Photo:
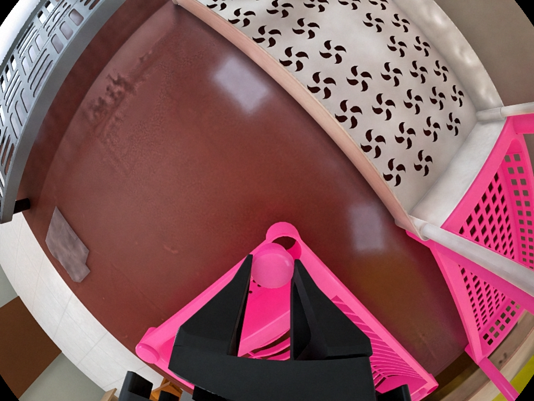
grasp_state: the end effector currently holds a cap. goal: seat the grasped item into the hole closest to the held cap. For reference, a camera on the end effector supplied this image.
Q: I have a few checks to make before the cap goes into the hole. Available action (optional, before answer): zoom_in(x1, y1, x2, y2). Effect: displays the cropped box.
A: zoom_in(210, 190, 330, 310)
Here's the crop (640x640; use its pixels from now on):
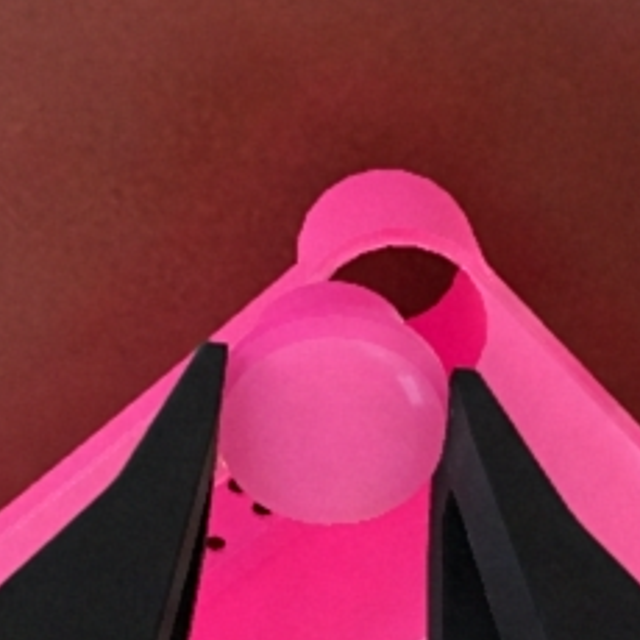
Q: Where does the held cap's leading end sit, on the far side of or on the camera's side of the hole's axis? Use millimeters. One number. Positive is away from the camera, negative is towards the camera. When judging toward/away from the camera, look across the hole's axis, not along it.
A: 2.2
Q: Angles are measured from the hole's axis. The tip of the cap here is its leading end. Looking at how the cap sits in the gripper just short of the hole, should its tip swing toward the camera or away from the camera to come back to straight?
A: Its tip should swing 5.0° away from the camera.
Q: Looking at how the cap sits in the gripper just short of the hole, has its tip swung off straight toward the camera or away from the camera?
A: Its tip has swung 5.0° toward the camera.
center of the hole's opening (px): [399, 328]
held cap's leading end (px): [329, 354]
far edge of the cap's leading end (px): [336, 423]
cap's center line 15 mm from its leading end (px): [331, 413]
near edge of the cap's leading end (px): [321, 281]
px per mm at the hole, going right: 7.4
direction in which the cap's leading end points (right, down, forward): [0.00, -0.25, 0.97]
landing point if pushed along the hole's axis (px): [329, 349]
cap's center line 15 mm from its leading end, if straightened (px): [330, 404]
